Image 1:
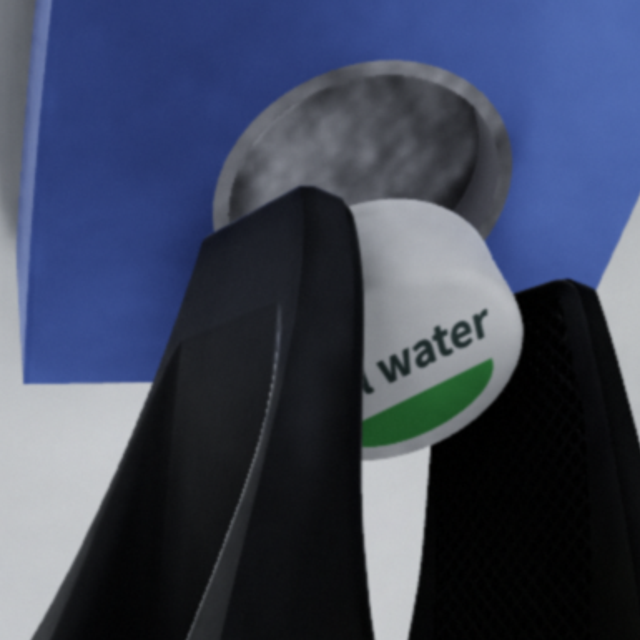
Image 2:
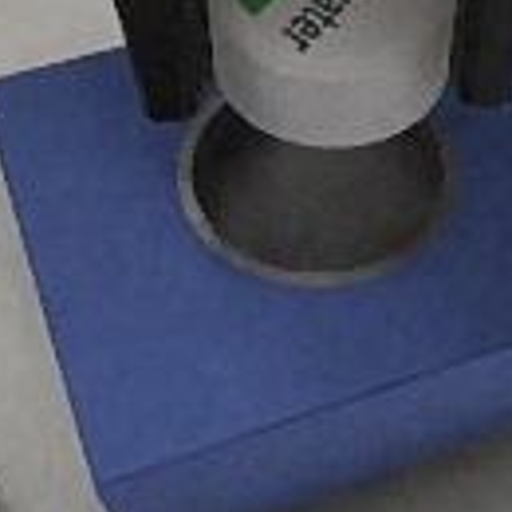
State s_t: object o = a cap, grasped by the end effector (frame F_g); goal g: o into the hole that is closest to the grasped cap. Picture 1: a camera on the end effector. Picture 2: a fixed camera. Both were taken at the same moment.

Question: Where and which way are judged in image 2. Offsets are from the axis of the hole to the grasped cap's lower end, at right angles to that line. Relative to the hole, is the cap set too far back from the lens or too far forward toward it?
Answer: Too far back from the lens, 5.2 mm.
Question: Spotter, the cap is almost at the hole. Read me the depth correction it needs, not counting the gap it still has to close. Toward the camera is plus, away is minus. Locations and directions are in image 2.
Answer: +5.2 mm
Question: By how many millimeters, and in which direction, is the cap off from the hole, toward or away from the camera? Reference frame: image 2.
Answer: 5.2 mm away from the camera
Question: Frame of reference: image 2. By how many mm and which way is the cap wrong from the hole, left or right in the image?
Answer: 1.8 mm right
